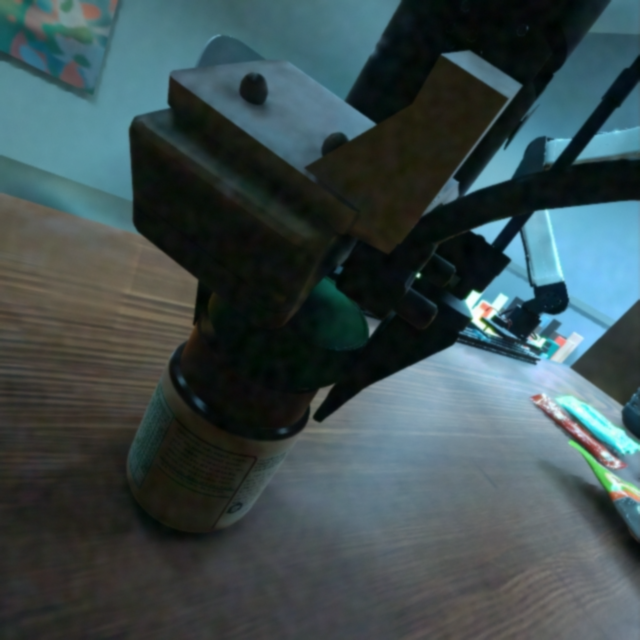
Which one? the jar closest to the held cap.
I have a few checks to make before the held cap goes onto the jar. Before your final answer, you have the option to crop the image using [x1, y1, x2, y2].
[120, 230, 380, 490]
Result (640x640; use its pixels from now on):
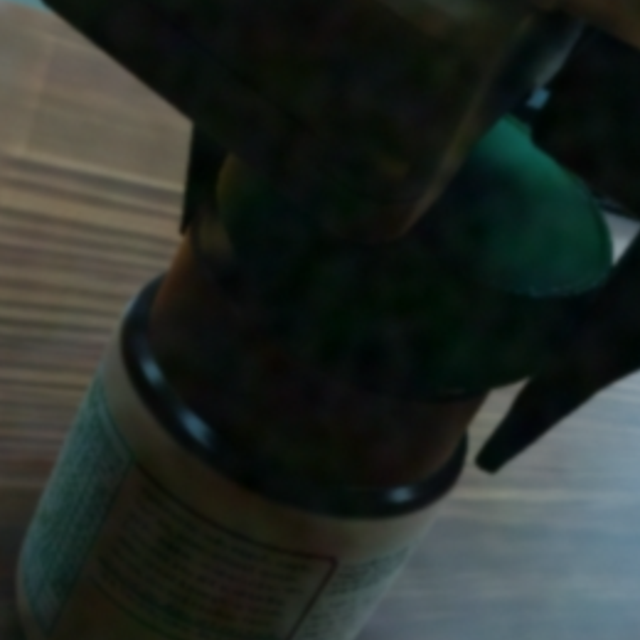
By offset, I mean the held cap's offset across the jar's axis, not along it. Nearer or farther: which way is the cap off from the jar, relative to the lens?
Farther
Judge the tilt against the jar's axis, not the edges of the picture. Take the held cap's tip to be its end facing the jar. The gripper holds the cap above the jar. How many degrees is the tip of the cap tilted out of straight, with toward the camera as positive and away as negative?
-7.7°
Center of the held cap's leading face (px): (398, 246)
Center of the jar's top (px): (356, 284)
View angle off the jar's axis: 62.5°
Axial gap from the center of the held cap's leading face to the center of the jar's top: 5.7 mm
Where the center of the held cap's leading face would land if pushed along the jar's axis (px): (384, 271)
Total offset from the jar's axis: 10.1 mm
